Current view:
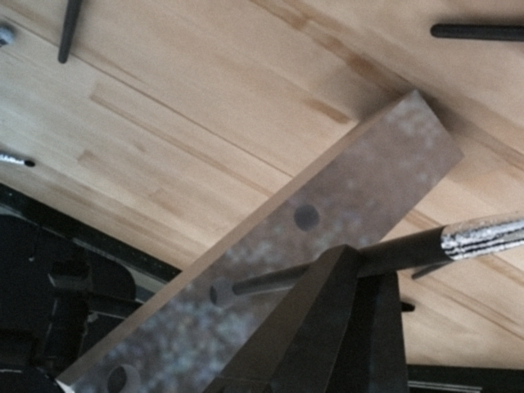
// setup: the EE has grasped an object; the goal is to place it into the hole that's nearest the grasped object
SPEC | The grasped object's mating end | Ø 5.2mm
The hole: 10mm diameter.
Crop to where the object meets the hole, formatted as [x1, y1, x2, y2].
[200, 230, 310, 340]
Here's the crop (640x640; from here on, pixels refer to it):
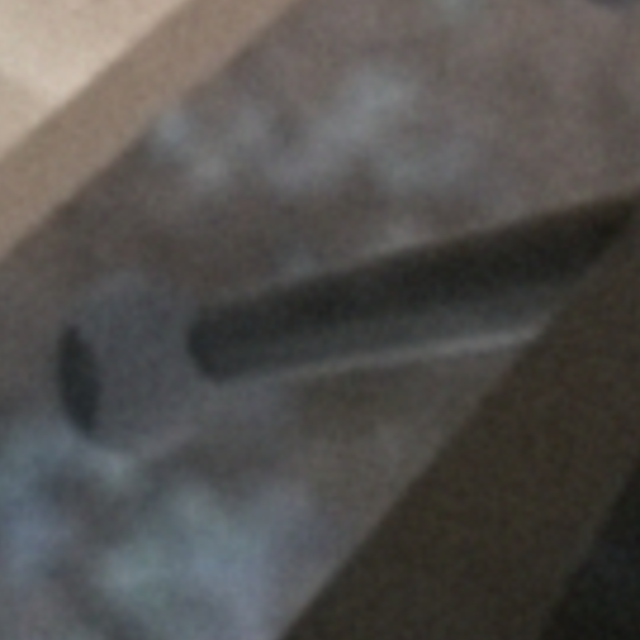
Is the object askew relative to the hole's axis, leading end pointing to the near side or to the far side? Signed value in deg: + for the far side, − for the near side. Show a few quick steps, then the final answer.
If it were straight, the object would be seen about 21° from end-on
It's seen about 21° from end-on
Its rear end leans 21 - 21 = 0°
Answer: 0
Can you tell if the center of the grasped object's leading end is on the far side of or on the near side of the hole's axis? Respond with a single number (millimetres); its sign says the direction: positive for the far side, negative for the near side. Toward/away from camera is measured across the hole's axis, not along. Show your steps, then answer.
Leading end at (213, 344), hole at (136, 365)
Gap along the axis ≈ 1.0 mm
Pushed straight in, it lands at (207, 345)
Its miss has a component of 72.7 px to the far side
Scale that way ≈ 16.85 px/mm
Offset = 72.7 / 16.85 = 4.3 mm
Answer: 4.3
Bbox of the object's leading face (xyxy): [177, 305, 249, 383]
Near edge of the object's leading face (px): (177, 352)
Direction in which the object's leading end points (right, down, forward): [-0.39, 0.21, 0.90]
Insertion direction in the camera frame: [-0.39, 0.21, 0.90]
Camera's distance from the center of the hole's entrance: 20.2 cm
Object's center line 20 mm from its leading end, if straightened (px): (352, 312)
